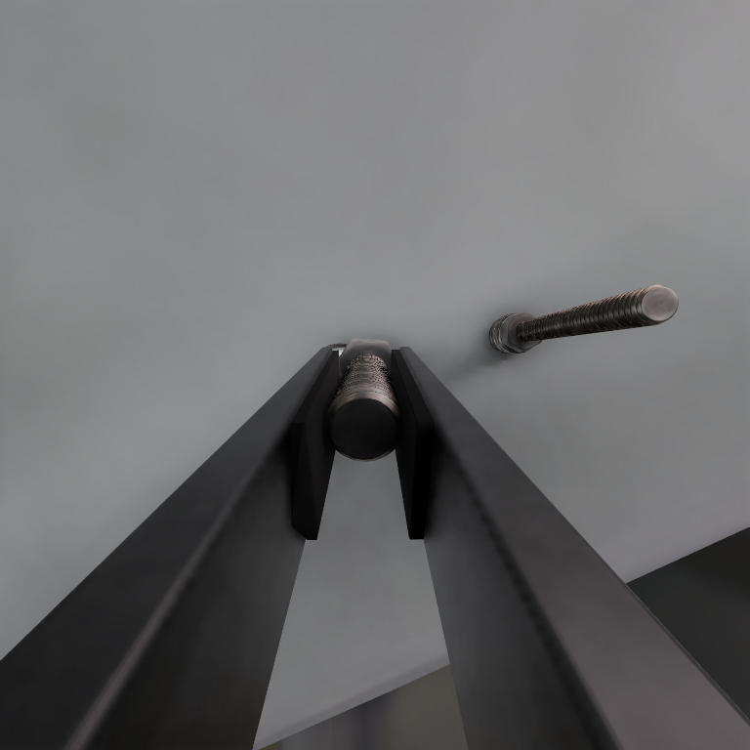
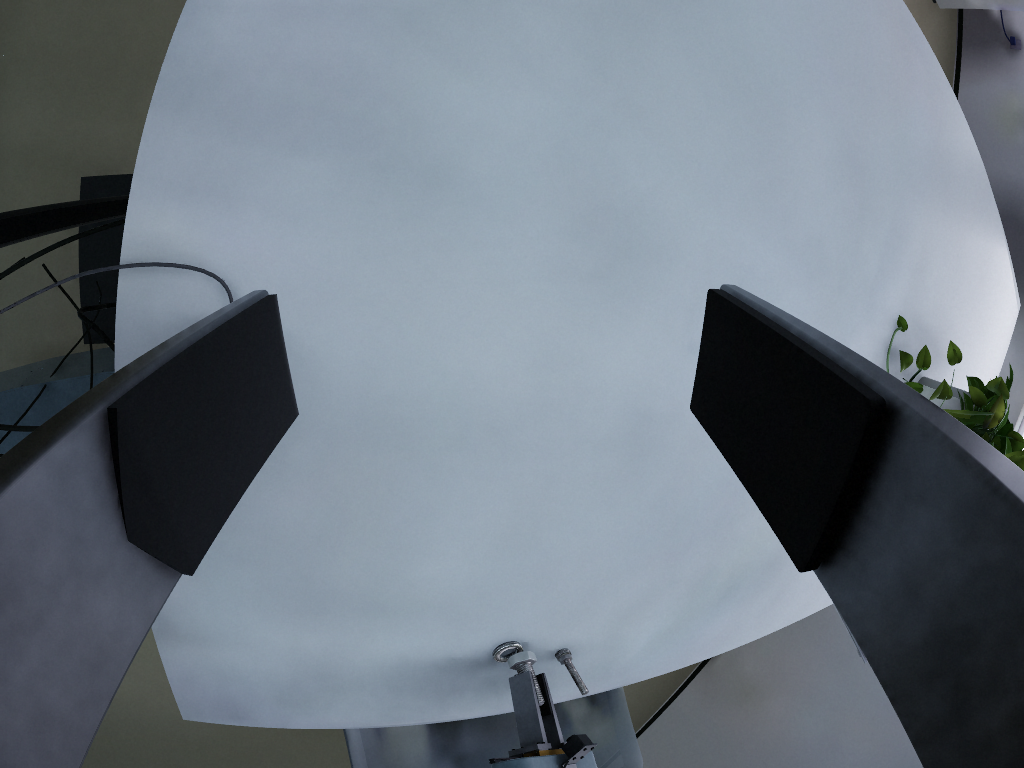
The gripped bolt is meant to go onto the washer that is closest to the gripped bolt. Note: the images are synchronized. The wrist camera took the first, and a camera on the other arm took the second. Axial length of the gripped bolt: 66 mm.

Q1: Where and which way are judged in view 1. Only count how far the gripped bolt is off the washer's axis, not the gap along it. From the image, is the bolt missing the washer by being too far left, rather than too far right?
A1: No

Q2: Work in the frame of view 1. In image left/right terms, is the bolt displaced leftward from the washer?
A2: No

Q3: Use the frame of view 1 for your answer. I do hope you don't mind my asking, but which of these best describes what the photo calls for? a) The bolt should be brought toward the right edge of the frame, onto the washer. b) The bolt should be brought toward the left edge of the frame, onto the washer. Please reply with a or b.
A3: b

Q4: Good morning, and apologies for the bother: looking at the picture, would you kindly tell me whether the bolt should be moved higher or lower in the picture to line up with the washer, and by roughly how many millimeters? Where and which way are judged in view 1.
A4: Lower, by 5.1 mm

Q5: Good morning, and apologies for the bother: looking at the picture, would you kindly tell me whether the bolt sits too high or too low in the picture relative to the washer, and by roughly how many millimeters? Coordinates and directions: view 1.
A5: Too high, by 5.1 mm

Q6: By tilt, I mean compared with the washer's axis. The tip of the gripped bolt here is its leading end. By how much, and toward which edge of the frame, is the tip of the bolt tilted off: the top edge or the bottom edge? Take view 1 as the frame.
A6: 10° toward the top edge

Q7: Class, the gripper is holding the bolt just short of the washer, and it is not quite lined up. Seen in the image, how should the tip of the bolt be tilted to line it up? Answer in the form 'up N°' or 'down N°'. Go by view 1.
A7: down 10°

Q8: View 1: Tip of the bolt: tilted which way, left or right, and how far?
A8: 4° to the left
